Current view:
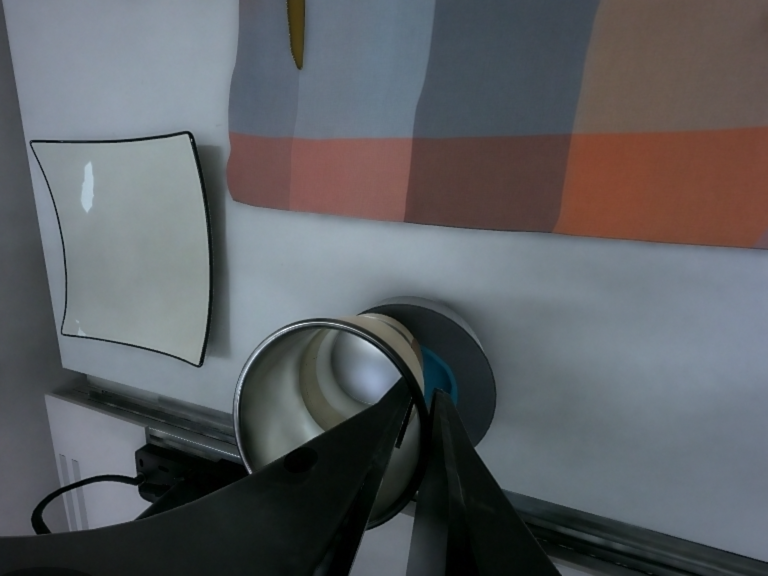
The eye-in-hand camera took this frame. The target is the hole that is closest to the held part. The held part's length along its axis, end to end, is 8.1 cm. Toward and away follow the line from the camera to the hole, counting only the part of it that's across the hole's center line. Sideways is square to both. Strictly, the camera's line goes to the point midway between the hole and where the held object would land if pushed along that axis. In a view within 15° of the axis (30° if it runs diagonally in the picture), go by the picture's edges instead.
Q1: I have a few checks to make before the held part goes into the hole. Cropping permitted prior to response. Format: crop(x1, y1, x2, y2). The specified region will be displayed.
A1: crop(220, 230, 520, 530)
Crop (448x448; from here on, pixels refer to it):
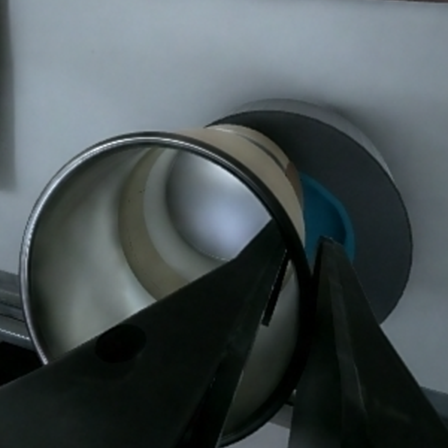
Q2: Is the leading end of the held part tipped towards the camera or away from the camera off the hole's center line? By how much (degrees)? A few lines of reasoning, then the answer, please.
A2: If it were straight, the held part would be seen about 30° from end-on
It's seen about 22° from end-on
Its tail end leans 30 - 22 = 8° towards the camera, so its leading end points away from the camera
=> Away, 8 degrees
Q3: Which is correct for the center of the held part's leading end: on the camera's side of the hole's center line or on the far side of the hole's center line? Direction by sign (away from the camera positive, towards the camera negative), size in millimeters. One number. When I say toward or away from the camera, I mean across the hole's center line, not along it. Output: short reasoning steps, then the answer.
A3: Leading end at (230, 193), hole at (271, 237)
Gap along the axis ≈ 5.3 mm
Pushed straight in, it lands at (233, 189)
Its miss has a component of 26.1 px towards the camera
Scale that way ≈ 1.83 px/mm
Offset = 26.1 / 1.83 = 14.3 mm
=> -14.3
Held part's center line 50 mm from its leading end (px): (194, 238)
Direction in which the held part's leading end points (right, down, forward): [0.20, 0.01, 0.98]
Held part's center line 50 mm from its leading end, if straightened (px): (189, 258)
